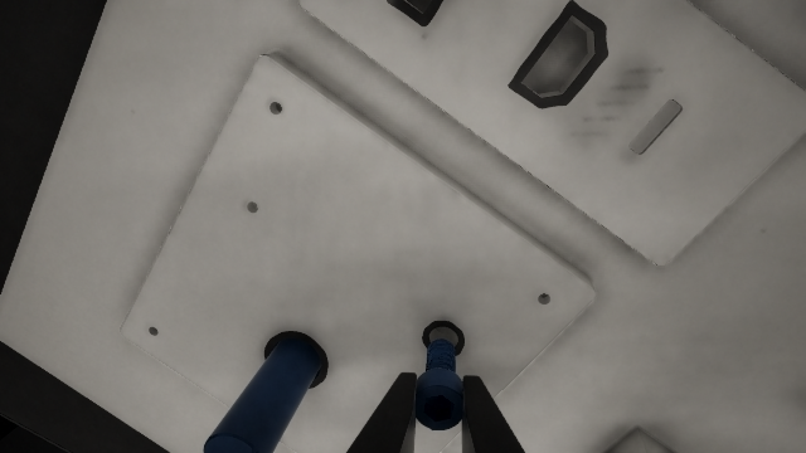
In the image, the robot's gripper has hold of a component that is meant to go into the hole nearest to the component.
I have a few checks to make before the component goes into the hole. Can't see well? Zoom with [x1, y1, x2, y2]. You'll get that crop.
[380, 290, 530, 440]
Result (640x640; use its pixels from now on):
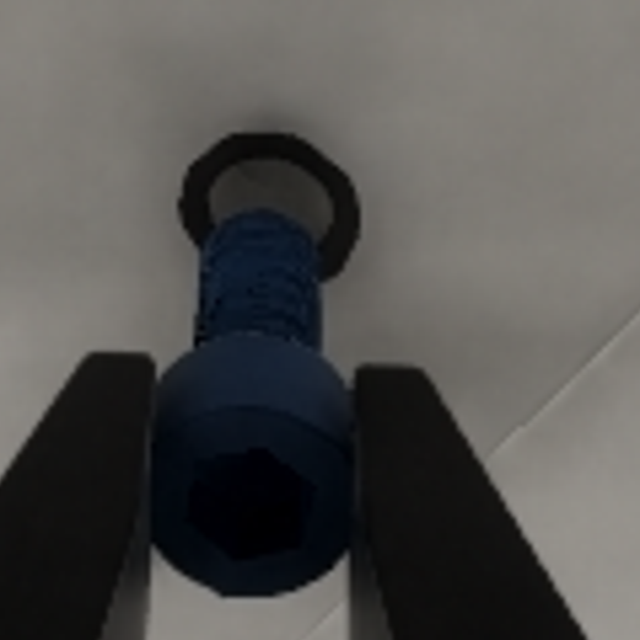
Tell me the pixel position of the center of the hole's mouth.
(269, 212)
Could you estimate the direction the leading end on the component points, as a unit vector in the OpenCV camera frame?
[0.10, -0.25, 0.96]
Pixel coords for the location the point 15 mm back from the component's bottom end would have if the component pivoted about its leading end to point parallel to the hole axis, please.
(234, 392)
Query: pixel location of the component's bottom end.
(260, 258)
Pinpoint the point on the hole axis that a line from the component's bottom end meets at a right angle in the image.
(265, 233)
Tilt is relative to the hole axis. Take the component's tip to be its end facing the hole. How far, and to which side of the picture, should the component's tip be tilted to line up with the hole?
3.7° to the right
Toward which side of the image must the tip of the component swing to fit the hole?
Right
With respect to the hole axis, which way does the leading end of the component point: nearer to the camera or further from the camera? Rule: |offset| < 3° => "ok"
further
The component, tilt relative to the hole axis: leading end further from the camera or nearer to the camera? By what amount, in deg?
5.7° further
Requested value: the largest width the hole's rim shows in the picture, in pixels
127
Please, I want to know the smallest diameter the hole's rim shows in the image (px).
107
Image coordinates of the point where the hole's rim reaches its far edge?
(259, 265)
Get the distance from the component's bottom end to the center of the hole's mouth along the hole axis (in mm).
3
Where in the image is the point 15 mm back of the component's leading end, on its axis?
(254, 375)
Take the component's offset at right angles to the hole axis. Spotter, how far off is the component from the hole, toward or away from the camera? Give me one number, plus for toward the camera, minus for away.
-2 mm
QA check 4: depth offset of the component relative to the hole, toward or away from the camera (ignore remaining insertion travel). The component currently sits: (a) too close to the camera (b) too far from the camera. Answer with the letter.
b
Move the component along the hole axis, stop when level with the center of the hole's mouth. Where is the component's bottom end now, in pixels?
(264, 237)
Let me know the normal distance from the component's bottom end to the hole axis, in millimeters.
2
